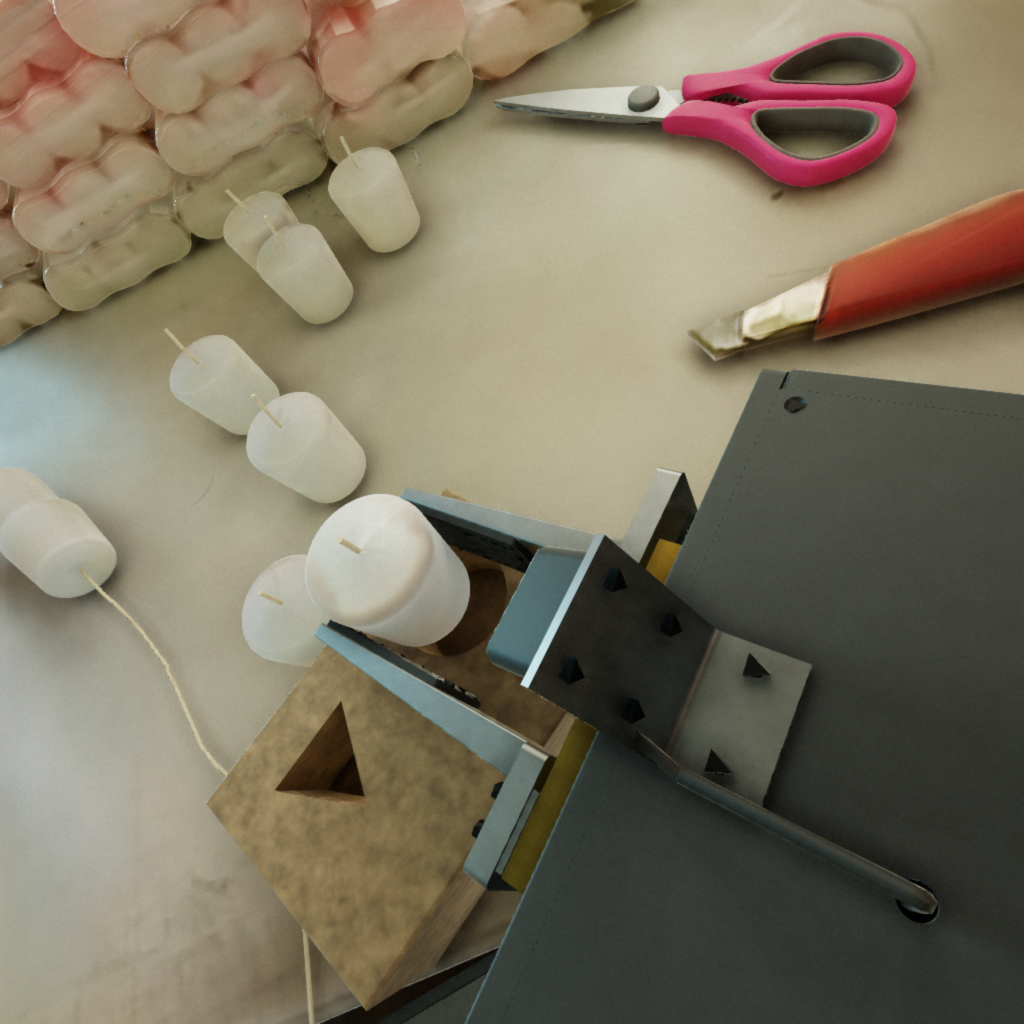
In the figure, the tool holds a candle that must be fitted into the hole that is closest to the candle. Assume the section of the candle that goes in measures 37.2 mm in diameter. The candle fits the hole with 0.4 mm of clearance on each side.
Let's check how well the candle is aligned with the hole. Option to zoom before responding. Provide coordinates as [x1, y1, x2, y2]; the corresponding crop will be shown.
[240, 420, 540, 720]
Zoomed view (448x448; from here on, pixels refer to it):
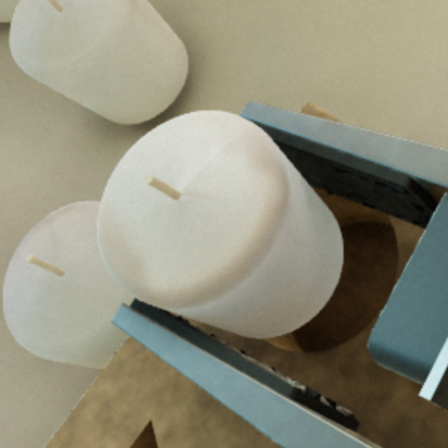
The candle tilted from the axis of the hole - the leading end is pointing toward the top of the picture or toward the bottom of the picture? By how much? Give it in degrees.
Down, 1.3 deg
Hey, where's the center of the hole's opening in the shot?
[314, 263]
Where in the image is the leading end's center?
[274, 263]
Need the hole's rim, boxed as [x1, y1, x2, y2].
[234, 181, 398, 352]
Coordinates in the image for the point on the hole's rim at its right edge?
[398, 256]
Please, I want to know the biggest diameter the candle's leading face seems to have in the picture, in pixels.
155 px
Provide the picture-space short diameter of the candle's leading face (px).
131 px
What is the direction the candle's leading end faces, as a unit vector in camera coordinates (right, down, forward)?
[0.29, 0.41, 0.86]
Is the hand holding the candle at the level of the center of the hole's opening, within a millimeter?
Yes
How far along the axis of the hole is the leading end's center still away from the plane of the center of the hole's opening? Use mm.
1 mm
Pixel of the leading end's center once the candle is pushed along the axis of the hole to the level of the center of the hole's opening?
[275, 264]
